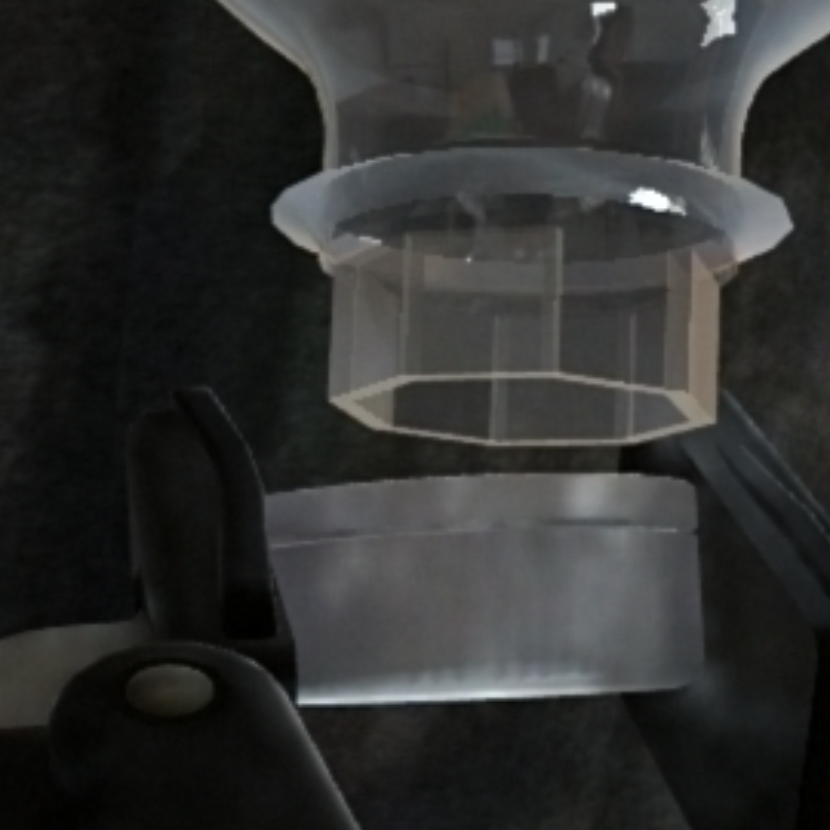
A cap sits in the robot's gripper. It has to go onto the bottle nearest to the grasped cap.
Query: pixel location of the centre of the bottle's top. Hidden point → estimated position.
(522, 412)
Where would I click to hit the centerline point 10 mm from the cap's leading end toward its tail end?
(465, 660)
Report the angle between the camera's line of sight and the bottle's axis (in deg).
79
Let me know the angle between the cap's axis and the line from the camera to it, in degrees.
85
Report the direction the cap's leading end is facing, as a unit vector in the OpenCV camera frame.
[-0.04, -0.99, 0.10]
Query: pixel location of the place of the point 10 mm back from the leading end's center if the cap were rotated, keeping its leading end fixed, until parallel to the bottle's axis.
(451, 659)
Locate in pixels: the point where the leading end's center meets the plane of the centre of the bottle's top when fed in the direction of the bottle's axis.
(460, 420)
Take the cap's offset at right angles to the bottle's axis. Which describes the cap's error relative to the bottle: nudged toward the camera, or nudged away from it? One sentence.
It's nudged away from the camera.
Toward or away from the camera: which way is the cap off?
Away from the camera
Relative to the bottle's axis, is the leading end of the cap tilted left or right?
Left
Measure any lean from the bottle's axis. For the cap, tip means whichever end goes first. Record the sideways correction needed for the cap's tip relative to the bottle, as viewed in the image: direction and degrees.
Right, 5°
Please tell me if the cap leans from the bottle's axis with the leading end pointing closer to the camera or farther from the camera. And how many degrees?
4° closer
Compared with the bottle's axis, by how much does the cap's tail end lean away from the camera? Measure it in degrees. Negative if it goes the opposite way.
4
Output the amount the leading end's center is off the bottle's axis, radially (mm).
5
